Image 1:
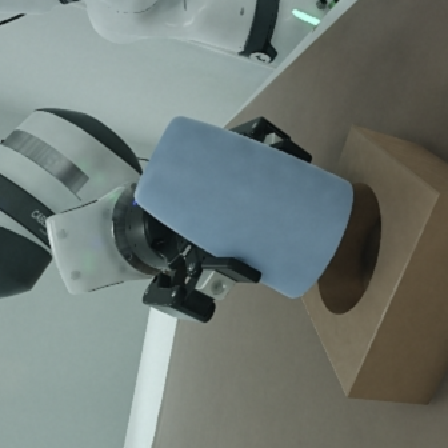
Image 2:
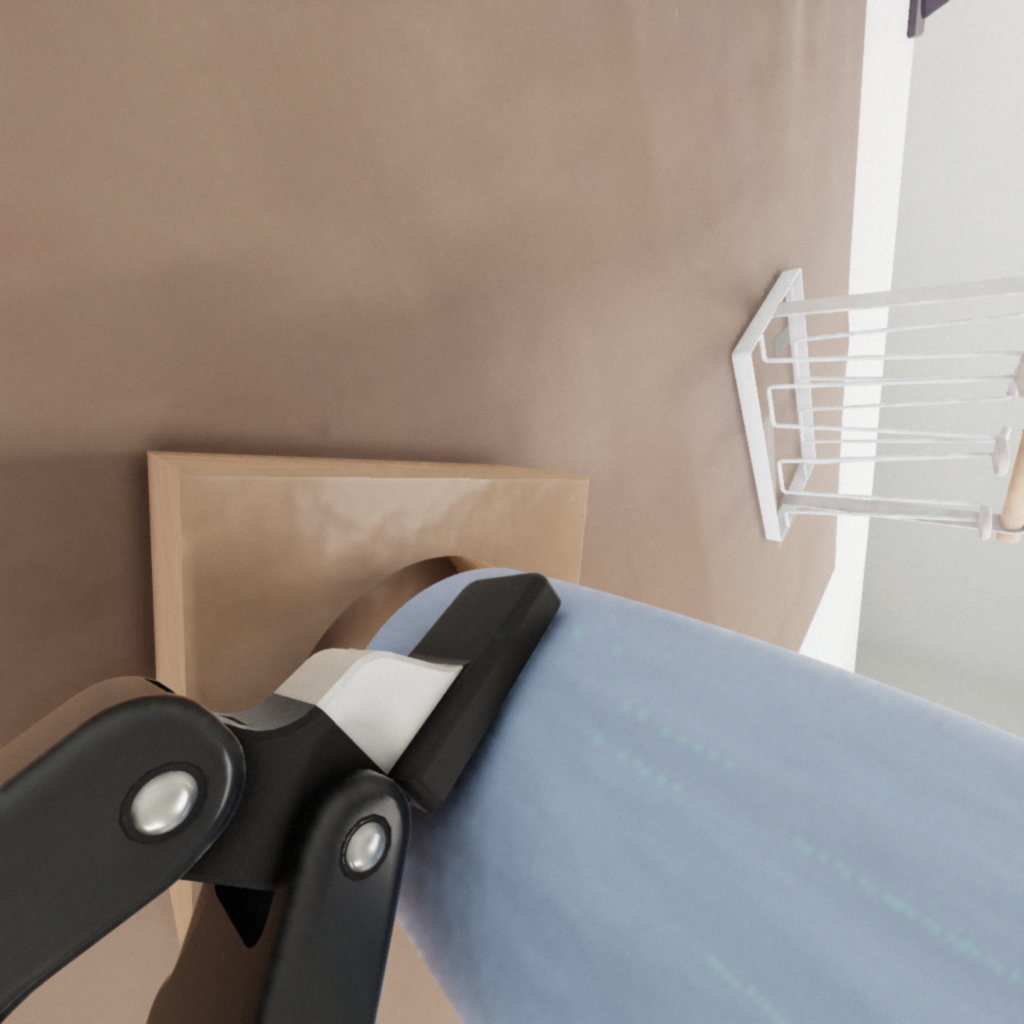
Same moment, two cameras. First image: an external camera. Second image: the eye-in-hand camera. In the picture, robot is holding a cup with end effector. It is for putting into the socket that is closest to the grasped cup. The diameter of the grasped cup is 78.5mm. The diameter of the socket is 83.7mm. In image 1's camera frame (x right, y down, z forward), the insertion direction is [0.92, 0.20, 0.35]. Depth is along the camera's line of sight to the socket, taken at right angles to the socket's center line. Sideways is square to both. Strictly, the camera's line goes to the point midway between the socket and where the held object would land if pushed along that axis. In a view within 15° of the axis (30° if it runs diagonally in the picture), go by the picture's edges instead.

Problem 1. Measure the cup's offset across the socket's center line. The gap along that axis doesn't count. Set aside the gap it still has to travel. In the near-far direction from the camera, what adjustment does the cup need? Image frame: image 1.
Move it farther from the camera.

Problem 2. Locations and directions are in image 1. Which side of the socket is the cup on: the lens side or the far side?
the lens side

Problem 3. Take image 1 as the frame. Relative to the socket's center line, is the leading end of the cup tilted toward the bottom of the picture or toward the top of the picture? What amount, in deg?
14.2° down

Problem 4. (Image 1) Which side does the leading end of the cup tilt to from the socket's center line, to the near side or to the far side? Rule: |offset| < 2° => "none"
near side
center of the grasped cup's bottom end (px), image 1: [318, 239]
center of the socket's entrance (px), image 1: [345, 247]
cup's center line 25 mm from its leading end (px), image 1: [282, 221]
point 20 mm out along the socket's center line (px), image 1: [317, 241]
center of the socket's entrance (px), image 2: [432, 694]
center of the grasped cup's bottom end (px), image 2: [486, 715]
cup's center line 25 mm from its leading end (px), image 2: [543, 755]
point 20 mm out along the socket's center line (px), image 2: [474, 728]
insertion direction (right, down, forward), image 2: [-0.69, -0.16, 0.71]
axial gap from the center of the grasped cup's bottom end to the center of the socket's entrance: 21.0 mm
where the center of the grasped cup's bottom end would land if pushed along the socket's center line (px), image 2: [441, 681]
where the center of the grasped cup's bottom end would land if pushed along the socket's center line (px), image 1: [348, 245]

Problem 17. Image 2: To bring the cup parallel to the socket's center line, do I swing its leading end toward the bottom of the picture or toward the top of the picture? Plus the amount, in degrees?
0.8° up

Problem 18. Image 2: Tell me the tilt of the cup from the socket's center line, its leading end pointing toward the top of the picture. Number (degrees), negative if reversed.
-0.8
